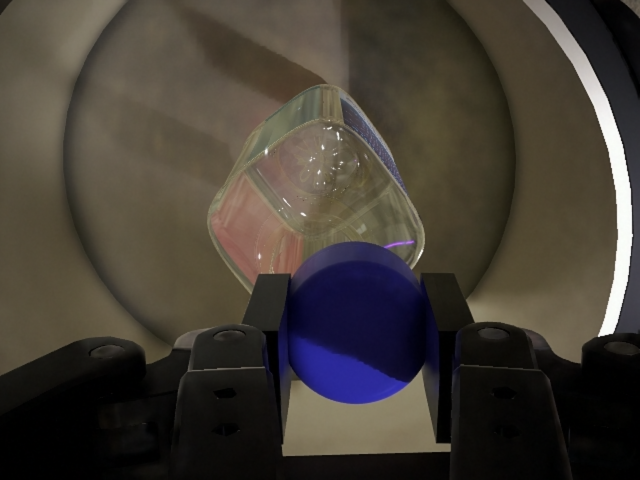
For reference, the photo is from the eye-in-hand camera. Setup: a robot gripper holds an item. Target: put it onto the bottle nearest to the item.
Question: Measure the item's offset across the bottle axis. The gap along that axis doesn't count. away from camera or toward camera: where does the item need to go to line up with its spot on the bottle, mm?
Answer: away from camera, 6.9 mm
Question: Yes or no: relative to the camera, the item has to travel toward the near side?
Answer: No
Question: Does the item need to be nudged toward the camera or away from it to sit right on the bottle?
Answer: Away from it
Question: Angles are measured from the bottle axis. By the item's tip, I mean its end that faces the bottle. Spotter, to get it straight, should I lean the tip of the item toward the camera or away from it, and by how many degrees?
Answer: Toward the camera, 4.9°
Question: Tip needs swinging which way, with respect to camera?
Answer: Toward the camera.
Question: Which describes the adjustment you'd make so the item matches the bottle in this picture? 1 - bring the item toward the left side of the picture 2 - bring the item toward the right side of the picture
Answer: 1
